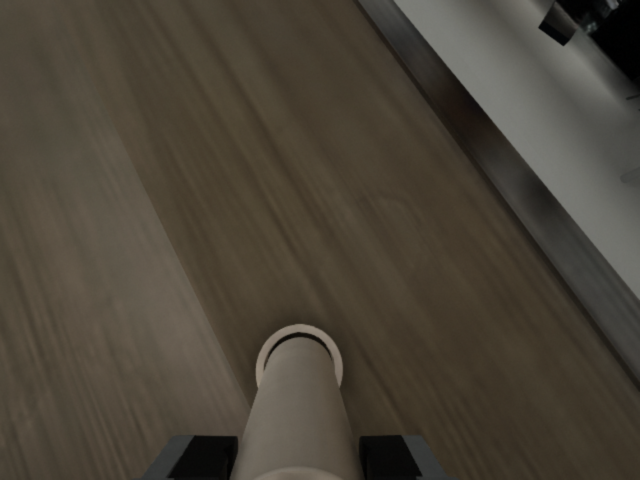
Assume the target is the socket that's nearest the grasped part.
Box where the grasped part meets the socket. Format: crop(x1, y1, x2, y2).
crop(180, 240, 420, 480)
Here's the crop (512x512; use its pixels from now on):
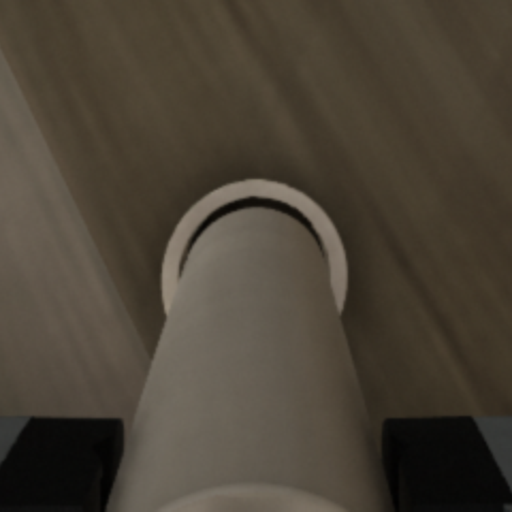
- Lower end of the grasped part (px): (254, 278)
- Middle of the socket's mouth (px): (254, 276)
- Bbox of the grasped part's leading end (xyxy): [183, 206, 325, 351]
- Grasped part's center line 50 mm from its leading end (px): (250, 414)
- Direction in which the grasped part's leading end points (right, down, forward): [-0.05, 0.04, 1.00]
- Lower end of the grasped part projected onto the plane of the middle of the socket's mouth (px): (254, 274)
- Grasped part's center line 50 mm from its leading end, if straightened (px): (254, 328)
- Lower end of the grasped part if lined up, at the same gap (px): (254, 281)

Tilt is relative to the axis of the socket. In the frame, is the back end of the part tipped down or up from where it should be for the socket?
down

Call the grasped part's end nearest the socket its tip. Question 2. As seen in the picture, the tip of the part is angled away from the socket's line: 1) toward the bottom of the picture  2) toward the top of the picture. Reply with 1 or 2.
2
